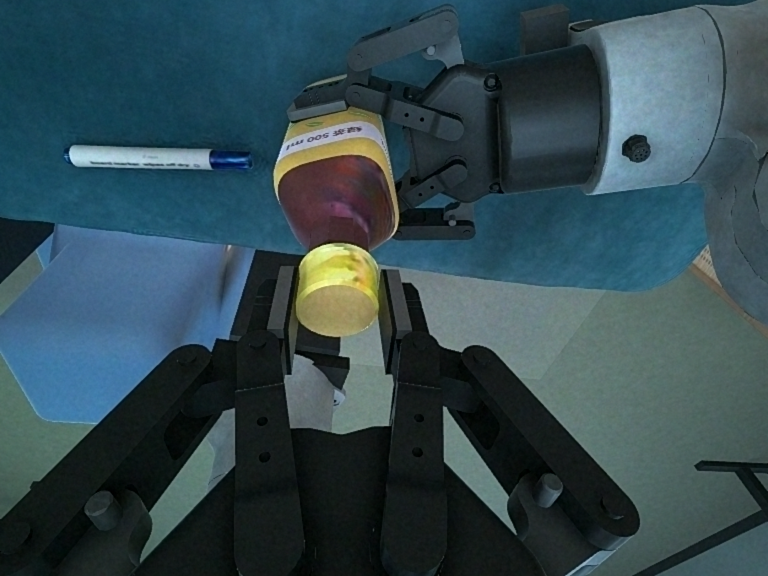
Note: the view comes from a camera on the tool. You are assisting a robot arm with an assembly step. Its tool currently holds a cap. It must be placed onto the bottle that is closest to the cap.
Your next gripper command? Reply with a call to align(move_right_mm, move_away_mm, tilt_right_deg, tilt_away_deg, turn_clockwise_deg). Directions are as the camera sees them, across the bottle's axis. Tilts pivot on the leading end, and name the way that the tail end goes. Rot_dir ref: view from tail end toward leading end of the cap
align(-0.5, 1.6, -1, 0, 0)

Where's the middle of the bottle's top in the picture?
(338, 265)

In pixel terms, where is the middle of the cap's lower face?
(338, 274)

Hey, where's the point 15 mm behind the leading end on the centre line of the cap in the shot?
(338, 298)

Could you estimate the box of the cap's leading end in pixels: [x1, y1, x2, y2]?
[298, 242, 378, 303]

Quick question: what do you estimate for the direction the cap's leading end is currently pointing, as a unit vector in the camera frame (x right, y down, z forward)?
[-0.08, -0.65, 0.75]

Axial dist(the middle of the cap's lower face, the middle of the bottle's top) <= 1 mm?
no

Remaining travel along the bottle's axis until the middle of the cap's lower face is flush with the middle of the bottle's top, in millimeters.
8 mm

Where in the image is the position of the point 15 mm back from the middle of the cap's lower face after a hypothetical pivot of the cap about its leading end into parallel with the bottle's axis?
(338, 298)

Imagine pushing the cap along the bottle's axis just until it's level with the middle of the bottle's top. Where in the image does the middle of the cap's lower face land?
(339, 262)
